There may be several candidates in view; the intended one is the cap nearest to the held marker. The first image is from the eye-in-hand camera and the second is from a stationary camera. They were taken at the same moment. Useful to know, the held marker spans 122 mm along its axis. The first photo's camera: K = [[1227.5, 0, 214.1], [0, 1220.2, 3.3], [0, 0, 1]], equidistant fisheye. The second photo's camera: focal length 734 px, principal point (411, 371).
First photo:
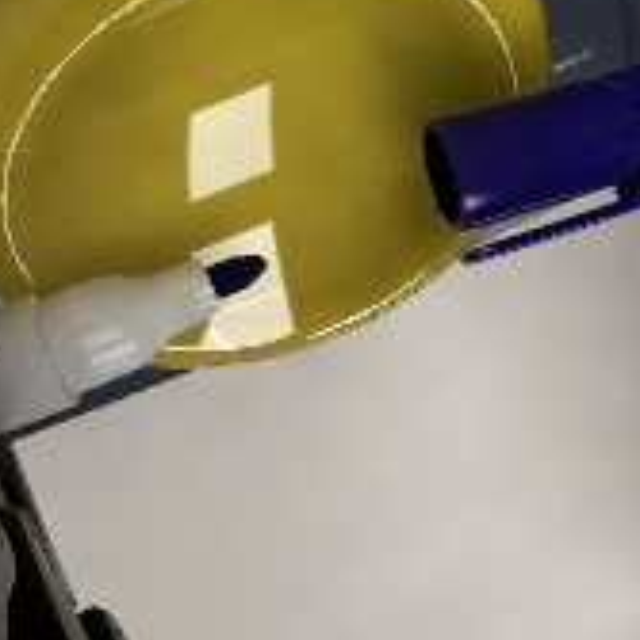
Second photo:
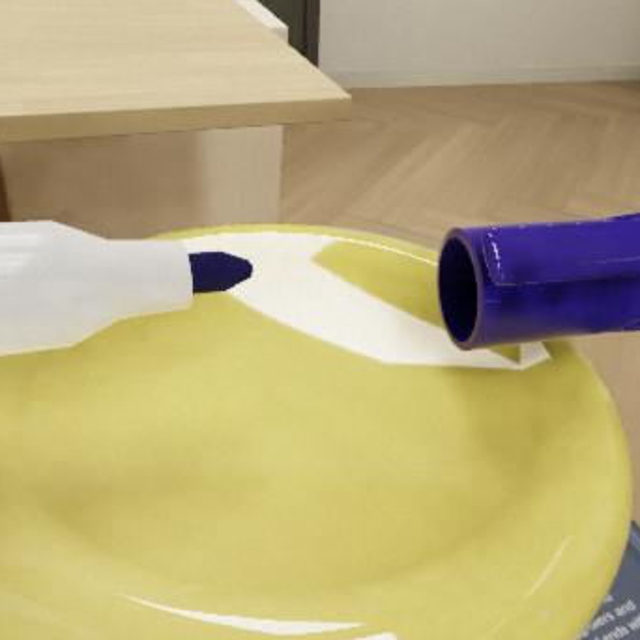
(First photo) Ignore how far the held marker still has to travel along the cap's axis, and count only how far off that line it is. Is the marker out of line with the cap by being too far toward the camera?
Yes
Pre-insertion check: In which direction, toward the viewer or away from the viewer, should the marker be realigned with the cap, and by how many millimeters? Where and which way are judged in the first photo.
Away from the viewer, 4 mm
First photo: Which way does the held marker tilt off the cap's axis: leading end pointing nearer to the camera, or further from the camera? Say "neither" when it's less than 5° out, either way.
neither
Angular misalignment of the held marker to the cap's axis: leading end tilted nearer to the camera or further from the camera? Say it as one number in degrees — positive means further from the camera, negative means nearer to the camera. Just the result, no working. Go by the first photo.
-3
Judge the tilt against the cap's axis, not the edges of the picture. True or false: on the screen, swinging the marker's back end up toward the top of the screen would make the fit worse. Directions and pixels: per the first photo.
False
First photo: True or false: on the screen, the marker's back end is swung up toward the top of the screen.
False
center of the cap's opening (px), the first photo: (441, 176)
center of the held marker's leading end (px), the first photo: (267, 260)
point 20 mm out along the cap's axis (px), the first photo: (294, 215)
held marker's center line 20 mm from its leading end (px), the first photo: (118, 323)
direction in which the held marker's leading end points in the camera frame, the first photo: [0.92, -0.38, 0.10]
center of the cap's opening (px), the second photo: (457, 290)
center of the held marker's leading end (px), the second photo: (253, 268)
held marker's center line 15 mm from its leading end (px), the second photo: (109, 280)
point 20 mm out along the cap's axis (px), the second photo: (300, 305)
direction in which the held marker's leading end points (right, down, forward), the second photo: [0.88, -0.14, 0.45]
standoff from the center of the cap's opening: 25 mm
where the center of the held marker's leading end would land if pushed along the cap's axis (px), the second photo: (465, 251)
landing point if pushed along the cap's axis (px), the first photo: (458, 209)
